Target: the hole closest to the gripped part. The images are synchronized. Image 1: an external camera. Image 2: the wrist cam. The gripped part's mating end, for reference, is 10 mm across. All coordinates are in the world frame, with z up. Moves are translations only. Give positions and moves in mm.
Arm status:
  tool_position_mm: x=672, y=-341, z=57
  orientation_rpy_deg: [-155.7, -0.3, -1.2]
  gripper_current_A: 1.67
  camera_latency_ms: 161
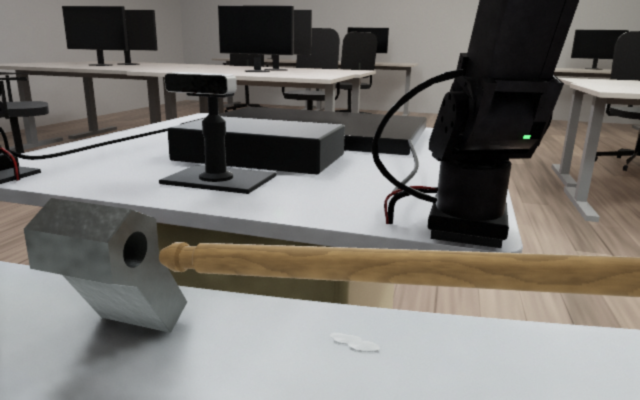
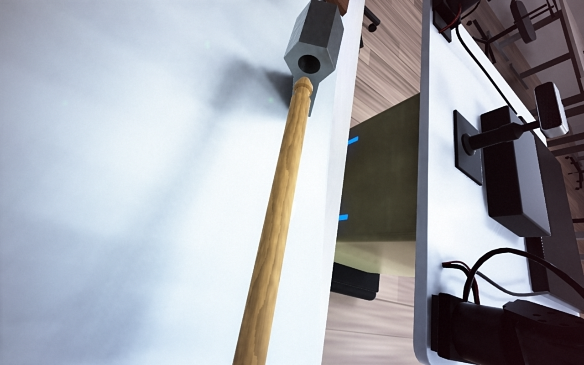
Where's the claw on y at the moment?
-341
